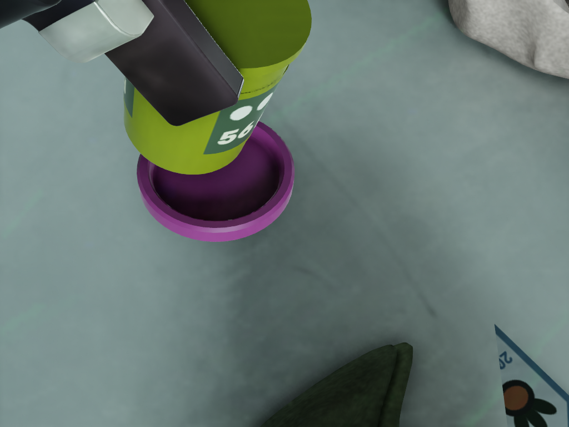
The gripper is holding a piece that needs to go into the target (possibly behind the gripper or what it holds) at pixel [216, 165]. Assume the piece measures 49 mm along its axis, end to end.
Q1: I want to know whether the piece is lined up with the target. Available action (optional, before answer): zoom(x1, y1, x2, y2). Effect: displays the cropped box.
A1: zoom(0, 0, 340, 340)
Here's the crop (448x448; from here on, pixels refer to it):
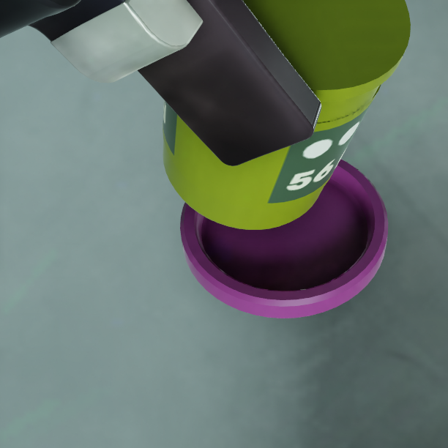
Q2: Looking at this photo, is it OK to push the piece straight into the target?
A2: Not yet. Tilt the piece's back end 13° left and 4° away from the camera, pivoting on its leading end. Move the piece 9.1 mm right and 5.7 mm towards the camera. Then guide it straight in.
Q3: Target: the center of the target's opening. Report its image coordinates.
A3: (285, 217)
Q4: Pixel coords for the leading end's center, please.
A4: (244, 166)
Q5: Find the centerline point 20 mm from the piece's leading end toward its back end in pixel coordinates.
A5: (260, 108)
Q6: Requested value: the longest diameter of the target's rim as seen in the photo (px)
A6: 176
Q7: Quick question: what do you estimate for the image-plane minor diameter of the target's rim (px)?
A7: 135
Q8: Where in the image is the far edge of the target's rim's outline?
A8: (281, 153)
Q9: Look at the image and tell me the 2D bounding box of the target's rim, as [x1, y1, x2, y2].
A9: [196, 153, 372, 289]
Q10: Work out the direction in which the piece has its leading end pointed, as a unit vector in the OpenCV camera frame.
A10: [-0.30, 0.51, 0.81]
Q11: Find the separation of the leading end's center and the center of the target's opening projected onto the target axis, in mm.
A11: 12.4
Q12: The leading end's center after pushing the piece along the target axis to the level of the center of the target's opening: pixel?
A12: (246, 201)
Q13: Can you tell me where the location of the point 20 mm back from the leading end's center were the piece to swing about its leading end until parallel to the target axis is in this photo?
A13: (239, 102)
